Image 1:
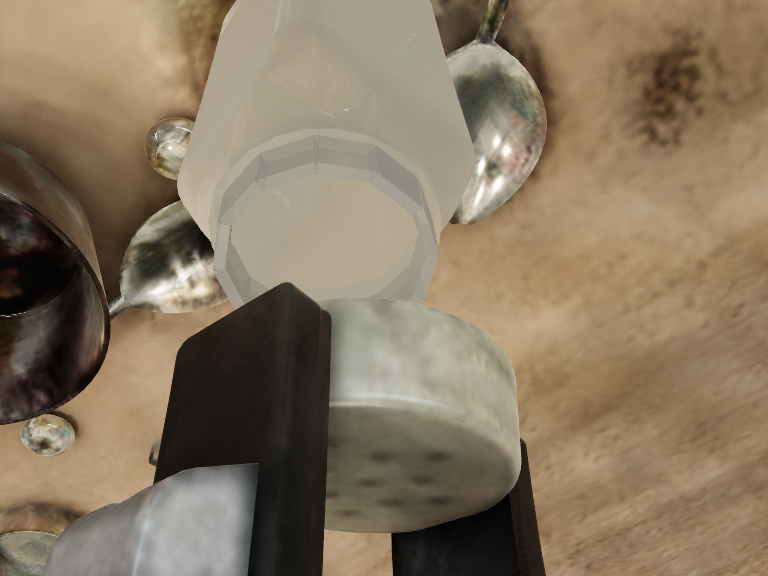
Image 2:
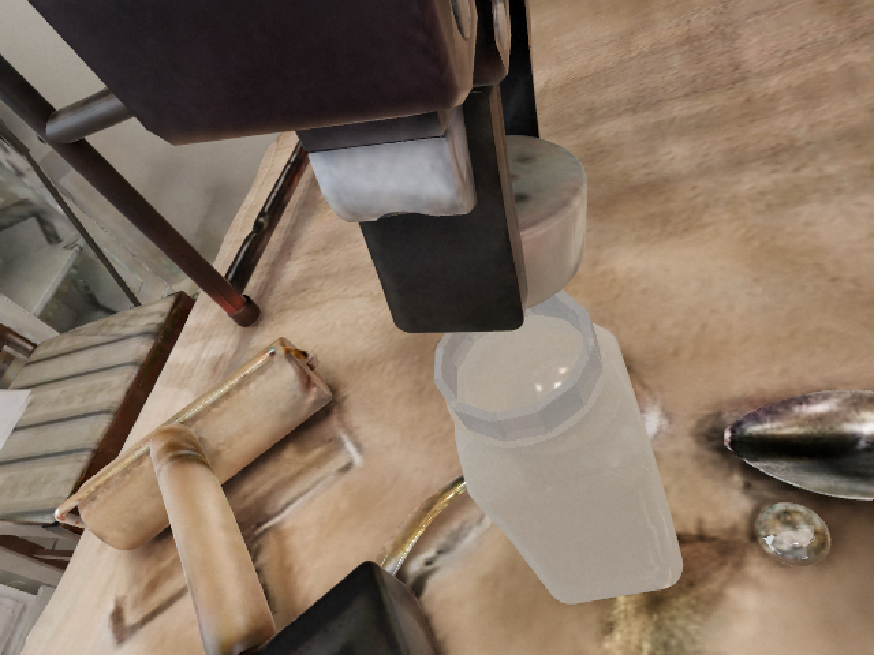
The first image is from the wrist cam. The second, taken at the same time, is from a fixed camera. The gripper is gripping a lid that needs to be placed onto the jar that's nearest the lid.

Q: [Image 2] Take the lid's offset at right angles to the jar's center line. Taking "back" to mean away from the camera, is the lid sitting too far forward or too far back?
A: too far back
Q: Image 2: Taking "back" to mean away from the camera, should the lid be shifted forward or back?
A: forward
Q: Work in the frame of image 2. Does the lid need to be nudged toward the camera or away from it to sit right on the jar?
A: Toward it
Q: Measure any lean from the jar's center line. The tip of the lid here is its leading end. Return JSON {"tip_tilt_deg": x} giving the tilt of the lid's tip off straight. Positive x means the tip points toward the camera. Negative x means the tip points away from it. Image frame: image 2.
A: {"tip_tilt_deg": 2}
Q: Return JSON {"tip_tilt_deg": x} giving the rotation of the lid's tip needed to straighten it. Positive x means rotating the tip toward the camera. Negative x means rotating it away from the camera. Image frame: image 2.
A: {"tip_tilt_deg": -2}
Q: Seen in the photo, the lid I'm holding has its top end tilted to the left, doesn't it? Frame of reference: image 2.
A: No
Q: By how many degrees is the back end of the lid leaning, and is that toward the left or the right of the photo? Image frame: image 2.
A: 16°, toward the right.
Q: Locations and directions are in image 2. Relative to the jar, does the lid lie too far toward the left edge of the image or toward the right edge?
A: It lies too far toward the right edge.
